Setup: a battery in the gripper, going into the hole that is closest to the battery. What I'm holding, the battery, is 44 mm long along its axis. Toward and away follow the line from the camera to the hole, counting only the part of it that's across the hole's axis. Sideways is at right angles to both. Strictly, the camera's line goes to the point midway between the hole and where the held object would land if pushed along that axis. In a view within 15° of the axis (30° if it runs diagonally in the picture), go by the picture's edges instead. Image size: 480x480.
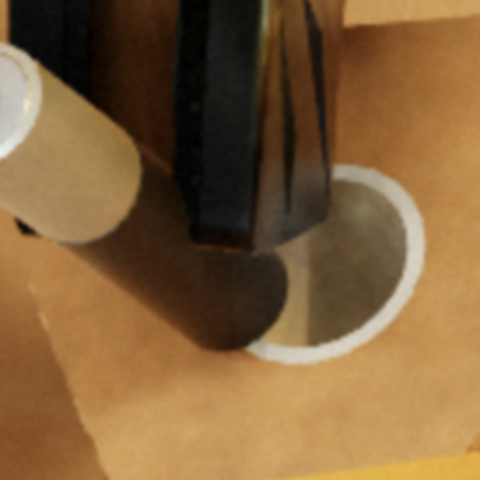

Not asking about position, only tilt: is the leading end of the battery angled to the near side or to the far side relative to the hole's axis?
far side

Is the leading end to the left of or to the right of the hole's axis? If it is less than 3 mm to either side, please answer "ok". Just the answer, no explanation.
left

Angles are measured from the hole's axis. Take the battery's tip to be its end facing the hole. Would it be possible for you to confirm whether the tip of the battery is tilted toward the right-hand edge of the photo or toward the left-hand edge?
It is tilted toward the right-hand edge.

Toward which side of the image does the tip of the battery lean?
Right

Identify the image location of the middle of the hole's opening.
(317, 263)

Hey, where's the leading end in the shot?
(233, 296)

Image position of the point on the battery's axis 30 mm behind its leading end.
(57, 162)

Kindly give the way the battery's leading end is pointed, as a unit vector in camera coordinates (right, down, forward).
[0.41, 0.33, 0.85]

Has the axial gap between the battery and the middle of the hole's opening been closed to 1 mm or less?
yes

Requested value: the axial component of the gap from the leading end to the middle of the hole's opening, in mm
0.7 mm

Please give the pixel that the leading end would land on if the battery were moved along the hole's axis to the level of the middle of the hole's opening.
(236, 300)
